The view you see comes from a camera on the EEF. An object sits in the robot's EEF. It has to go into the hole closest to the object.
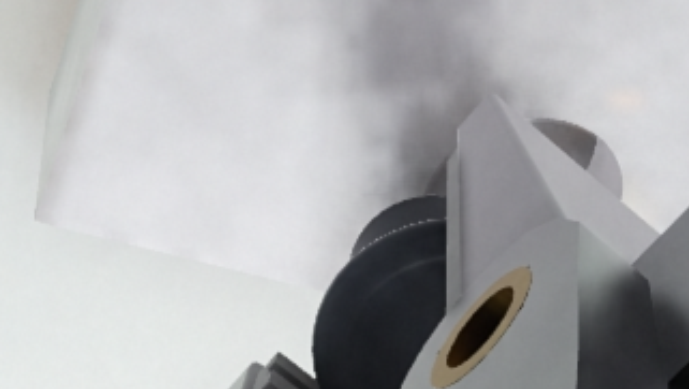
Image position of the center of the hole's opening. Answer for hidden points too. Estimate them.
(522, 204)
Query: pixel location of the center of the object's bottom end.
(427, 267)
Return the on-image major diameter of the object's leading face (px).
160 px
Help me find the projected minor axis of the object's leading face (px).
141 px
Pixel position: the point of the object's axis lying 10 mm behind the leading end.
(440, 314)
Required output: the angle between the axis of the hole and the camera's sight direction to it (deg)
40°
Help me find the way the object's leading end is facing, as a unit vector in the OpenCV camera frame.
[-0.08, -0.46, 0.88]
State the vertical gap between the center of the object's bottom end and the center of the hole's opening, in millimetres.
5.4 mm
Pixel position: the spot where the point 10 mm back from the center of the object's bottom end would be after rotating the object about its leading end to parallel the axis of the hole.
(444, 334)
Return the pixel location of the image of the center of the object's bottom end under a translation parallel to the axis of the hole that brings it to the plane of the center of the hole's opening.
(419, 233)
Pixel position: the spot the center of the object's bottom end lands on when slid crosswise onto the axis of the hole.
(533, 237)
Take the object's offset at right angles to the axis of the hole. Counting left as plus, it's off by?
11.1 mm
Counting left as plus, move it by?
-11.1 mm
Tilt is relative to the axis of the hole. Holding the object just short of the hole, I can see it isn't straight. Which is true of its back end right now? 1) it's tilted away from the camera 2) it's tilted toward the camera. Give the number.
2
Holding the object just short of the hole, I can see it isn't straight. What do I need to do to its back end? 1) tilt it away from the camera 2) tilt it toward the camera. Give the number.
1
